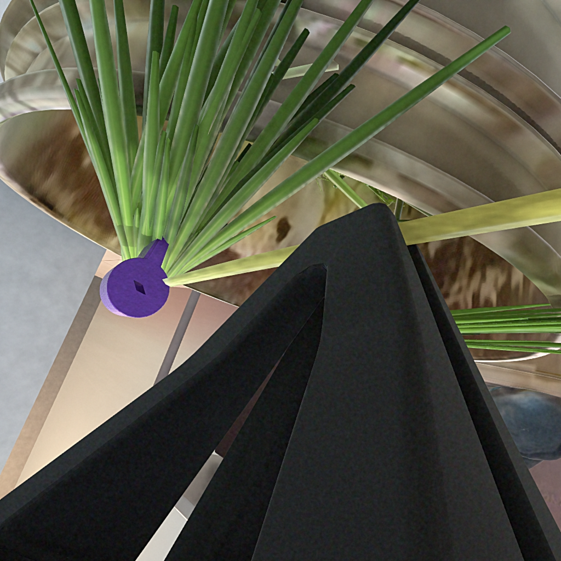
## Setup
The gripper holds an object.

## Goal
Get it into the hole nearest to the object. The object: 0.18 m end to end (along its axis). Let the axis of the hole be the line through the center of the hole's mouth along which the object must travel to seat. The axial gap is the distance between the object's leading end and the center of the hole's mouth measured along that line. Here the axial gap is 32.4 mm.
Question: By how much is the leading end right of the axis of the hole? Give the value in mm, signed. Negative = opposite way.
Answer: 3.1

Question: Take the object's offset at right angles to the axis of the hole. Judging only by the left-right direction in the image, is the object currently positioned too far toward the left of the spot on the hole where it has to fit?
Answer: No
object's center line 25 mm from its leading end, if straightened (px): (185, 278)

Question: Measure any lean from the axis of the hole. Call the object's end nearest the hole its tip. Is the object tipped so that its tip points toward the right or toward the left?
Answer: Its tip points toward the left.

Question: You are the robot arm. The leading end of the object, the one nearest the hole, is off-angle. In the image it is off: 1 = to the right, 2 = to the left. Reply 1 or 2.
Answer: 2
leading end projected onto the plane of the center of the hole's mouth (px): (147, 287)

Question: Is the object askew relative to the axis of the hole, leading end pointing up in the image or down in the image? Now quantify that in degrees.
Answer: 1 deg down

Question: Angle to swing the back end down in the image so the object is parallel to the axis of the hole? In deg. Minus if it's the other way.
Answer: 1
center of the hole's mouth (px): (139, 287)
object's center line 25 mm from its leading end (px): (199, 277)
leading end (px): (165, 283)
